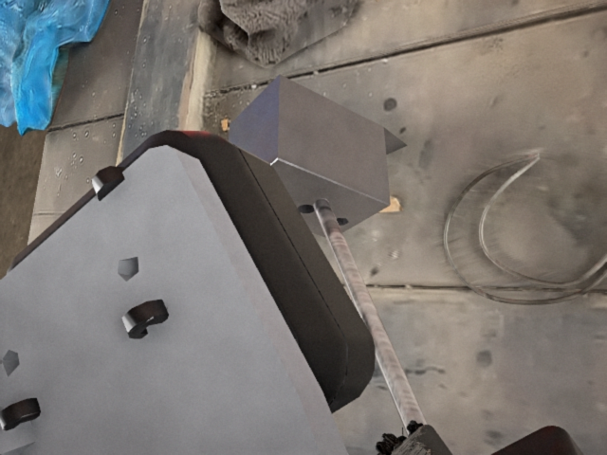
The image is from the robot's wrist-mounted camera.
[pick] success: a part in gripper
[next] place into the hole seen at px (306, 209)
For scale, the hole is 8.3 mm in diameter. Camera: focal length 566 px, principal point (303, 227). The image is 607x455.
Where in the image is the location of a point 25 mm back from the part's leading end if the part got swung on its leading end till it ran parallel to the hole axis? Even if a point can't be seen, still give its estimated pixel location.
(322, 257)
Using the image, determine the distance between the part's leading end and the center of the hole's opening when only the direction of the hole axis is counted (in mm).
6.9
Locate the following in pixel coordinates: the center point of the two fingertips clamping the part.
(425, 450)
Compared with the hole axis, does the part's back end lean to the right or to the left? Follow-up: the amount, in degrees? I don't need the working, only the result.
15° right
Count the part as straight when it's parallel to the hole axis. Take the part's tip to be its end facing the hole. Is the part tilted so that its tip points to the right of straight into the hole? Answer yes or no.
no
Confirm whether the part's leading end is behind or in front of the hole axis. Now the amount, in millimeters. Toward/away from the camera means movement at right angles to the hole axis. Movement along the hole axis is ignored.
15.9 mm in front
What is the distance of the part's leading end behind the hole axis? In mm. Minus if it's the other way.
-15.9
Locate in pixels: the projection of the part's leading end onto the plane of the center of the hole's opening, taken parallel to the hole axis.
(320, 190)
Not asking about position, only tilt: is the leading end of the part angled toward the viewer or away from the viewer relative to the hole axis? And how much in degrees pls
18° away
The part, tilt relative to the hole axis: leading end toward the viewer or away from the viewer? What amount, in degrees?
18° away
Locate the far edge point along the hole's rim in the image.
(306, 213)
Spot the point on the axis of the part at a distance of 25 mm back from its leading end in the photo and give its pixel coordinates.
(338, 244)
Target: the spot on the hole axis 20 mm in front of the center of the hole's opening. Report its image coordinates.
(306, 248)
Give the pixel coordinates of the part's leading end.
(320, 204)
